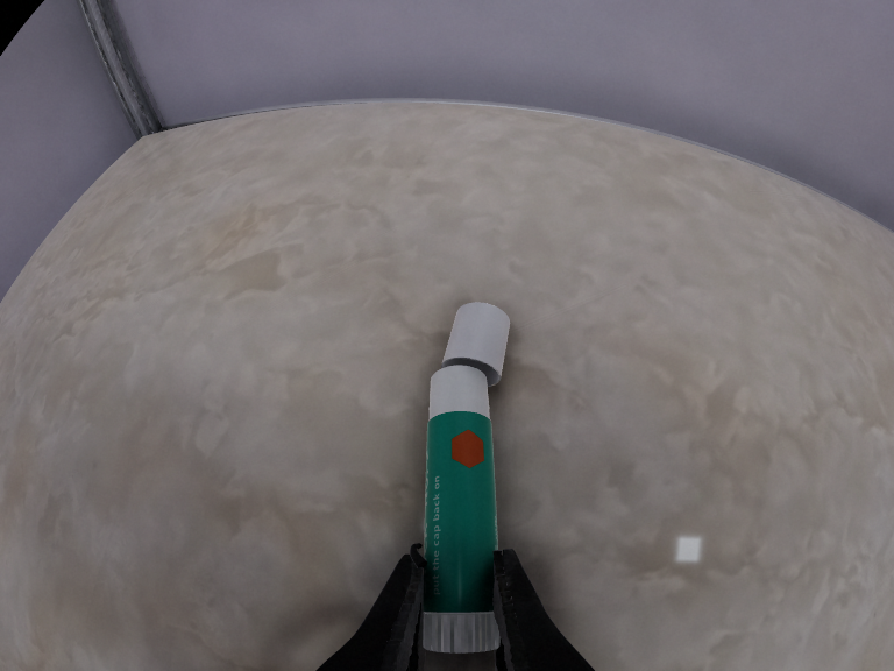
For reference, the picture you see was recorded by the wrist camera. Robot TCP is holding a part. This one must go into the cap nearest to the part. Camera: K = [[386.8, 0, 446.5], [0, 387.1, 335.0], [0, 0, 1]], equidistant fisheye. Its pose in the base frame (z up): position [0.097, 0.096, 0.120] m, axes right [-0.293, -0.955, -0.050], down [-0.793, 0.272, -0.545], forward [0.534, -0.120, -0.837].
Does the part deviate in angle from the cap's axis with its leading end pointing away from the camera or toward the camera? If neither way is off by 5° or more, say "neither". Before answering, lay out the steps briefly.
If it were straight, the part would be seen about 65° from end-on
It's seen about 57° from end-on
Its back end leans 65 - 57 = 8° toward the camera, so its leading end points away from the camera
Answer: Away
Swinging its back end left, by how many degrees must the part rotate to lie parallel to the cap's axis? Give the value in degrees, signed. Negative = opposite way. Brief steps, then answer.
Leading end at (458, 380)
50 mm back along its center line: (461, 540)
If it were straight, that would be at (418, 537)
The difference has a component of 41.5 px right
At about 3.75 px/mm, that's 41.5 / 3.75 = 11.1 mm
Its back end leans asin(11.1 / 50) = 13° that way, so its leading end points left
Answer: 13
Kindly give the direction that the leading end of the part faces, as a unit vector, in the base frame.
[0.95, -0.29, -0.11]
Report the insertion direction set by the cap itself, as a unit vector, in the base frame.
[0.86, -0.51, 0.00]
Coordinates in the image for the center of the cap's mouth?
(470, 373)
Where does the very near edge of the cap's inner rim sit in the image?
(474, 359)
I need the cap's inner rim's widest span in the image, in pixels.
57 px
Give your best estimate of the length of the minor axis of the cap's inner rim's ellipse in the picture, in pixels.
26 px
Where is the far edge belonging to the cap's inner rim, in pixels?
(467, 385)
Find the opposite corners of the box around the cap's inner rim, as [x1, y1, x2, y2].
[443, 358, 498, 386]
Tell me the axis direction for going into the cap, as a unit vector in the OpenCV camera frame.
[0.23, -0.82, 0.52]
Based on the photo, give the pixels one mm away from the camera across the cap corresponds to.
1.4
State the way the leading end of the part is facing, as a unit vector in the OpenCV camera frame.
[0.00, -0.77, 0.63]
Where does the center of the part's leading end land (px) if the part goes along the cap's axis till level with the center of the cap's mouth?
(460, 371)
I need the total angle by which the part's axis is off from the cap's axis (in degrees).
15°
